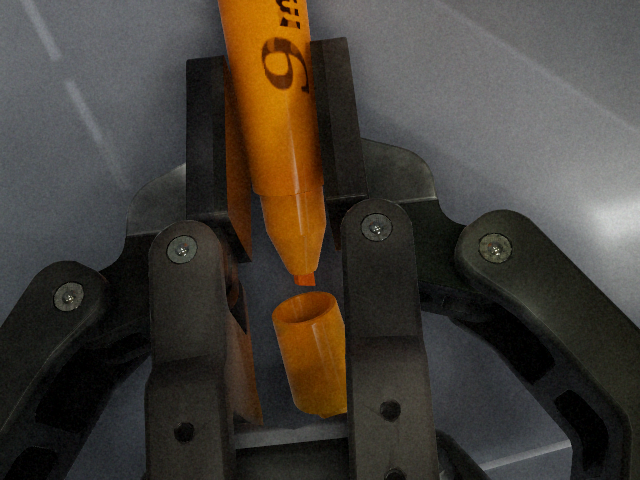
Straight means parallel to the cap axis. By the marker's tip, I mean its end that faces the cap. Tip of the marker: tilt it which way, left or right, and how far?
7° to the right
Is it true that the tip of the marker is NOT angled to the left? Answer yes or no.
no
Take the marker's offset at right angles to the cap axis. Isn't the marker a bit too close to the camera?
No
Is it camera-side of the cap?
No.
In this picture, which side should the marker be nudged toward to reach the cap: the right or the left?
It should be nudged toward the left.
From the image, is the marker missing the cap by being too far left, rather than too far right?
No
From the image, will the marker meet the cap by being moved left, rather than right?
Yes
